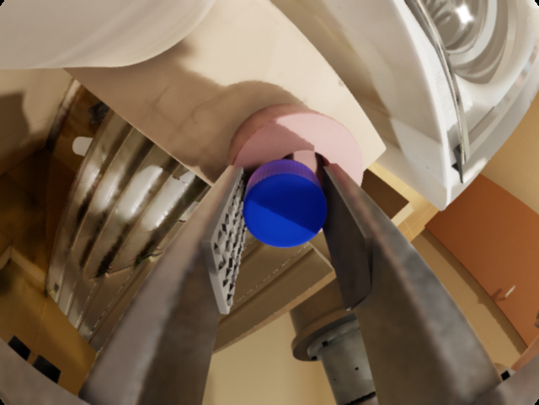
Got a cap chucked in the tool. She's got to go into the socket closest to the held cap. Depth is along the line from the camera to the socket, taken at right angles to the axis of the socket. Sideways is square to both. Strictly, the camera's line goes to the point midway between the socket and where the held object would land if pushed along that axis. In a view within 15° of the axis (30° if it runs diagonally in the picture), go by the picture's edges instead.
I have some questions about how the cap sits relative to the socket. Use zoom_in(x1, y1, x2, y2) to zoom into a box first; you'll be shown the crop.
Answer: zoom_in(110, 50, 320, 260)
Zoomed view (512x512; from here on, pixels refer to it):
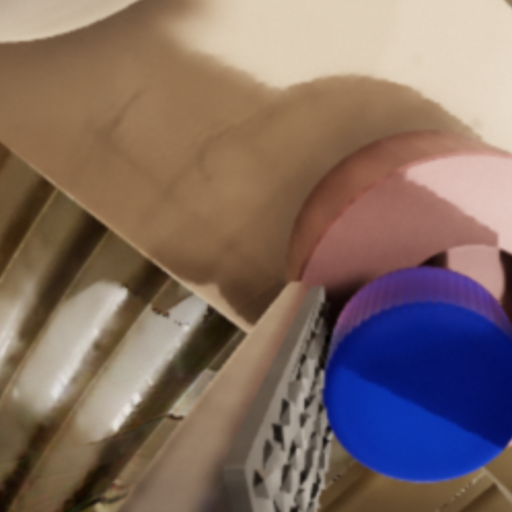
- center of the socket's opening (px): [467, 328]
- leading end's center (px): [423, 353]
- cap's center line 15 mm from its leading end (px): [425, 398]
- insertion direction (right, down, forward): [-0.18, -0.50, 0.84]
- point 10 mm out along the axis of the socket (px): [485, 354]
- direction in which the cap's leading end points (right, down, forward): [0.03, -0.47, 0.88]
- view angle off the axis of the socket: 32 degrees
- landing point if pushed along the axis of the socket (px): [414, 336]
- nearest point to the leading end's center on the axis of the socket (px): [478, 343]

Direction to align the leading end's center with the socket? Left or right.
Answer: right

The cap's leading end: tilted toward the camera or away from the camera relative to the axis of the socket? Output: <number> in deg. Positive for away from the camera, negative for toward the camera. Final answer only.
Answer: 8

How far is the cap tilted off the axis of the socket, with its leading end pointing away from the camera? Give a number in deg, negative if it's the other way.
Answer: 8
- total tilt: 12 degrees
